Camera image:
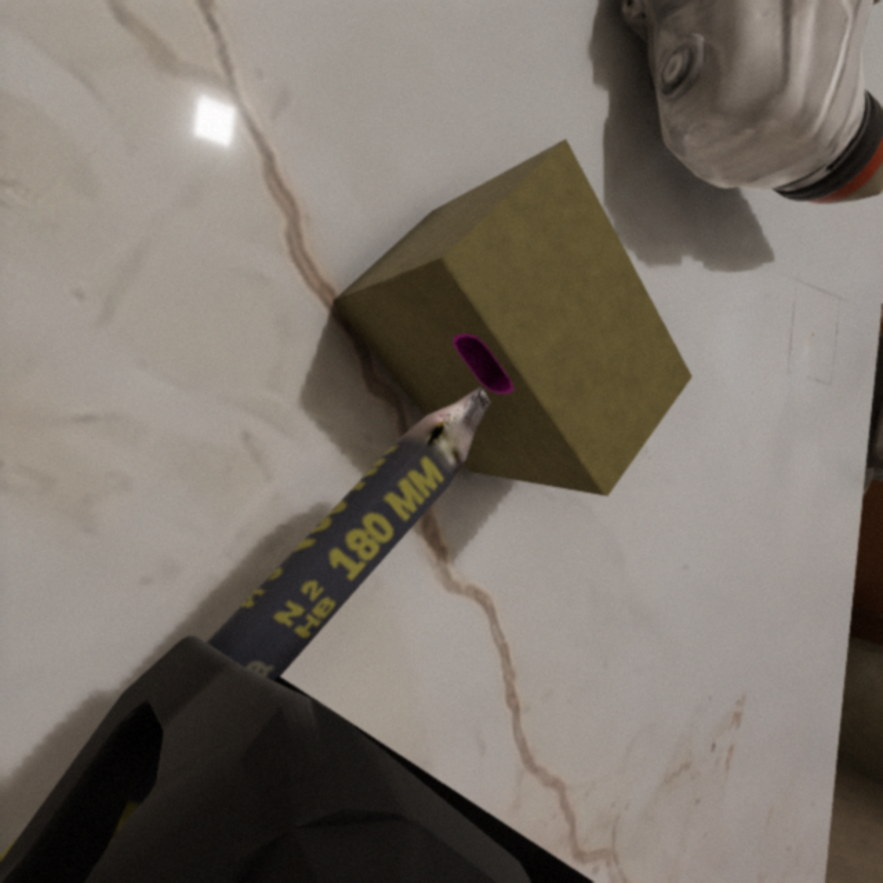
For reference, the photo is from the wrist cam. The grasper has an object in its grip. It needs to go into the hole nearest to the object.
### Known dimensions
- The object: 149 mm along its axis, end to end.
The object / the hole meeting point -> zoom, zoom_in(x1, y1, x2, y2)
zoom_in(300, 260, 670, 630)
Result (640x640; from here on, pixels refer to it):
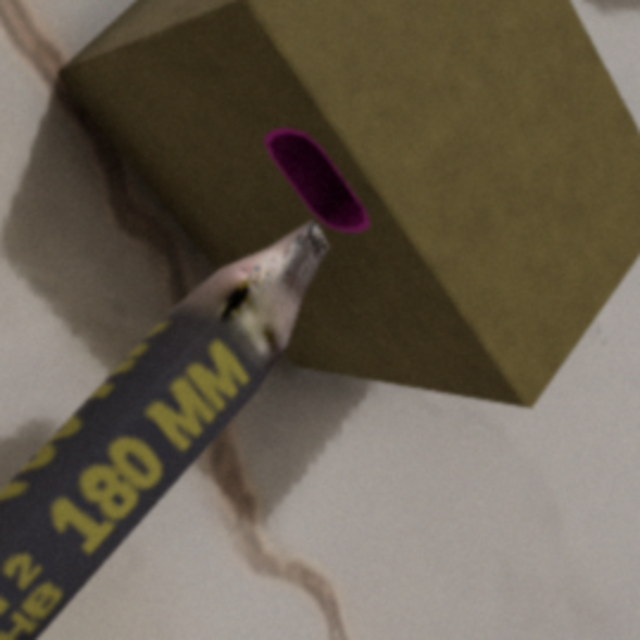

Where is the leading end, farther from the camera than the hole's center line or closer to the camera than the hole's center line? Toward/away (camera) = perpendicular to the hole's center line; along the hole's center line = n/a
closer

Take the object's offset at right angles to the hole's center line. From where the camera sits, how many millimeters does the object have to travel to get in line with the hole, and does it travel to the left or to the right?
5 mm, to the left

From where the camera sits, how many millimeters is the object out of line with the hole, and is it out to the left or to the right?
5 mm, to the right

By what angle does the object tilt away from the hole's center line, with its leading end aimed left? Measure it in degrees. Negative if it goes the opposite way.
-1

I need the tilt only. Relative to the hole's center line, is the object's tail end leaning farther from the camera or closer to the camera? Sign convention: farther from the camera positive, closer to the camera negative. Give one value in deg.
1

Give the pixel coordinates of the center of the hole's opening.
(316, 181)

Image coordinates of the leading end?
(319, 234)

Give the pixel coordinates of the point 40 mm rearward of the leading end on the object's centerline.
(83, 491)

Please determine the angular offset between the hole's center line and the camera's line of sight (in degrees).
62°

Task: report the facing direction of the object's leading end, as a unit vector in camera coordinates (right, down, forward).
[0.64, -0.70, 0.32]

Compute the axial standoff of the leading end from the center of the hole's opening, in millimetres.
11 mm

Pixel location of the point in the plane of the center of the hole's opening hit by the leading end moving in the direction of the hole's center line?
(375, 170)
